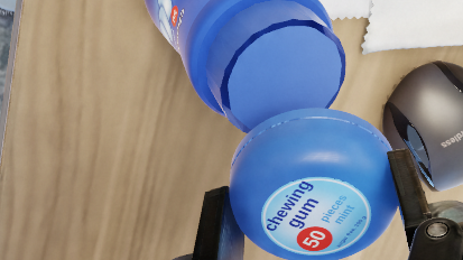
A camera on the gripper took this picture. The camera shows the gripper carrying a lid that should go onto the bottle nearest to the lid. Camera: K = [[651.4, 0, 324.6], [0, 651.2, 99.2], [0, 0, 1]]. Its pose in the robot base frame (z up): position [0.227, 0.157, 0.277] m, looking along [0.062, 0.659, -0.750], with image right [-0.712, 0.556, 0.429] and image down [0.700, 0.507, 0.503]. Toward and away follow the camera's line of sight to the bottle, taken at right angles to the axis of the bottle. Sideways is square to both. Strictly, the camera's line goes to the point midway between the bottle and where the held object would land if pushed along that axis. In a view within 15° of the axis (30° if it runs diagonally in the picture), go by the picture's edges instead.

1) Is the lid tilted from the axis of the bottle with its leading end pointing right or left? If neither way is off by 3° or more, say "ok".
Right
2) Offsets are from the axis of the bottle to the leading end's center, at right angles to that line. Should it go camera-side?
Yes.
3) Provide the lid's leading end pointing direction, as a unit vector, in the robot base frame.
[-0.31, 0.22, -0.92]
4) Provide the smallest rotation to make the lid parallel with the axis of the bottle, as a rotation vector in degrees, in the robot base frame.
[-13, -18, 0]
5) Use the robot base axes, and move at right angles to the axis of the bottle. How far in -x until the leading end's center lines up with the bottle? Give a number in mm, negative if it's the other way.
13.6
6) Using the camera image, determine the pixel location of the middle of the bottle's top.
[286, 82]
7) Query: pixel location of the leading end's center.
[313, 172]
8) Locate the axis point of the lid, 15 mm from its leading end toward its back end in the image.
[315, 204]
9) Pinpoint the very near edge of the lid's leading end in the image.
[274, 113]
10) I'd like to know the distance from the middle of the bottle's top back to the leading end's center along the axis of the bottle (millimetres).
26.8
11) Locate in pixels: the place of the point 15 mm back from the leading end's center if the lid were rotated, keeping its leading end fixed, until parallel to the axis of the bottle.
[333, 200]
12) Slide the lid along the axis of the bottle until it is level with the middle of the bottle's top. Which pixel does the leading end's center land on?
[282, 128]
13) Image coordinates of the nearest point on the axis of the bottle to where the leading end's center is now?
[319, 123]
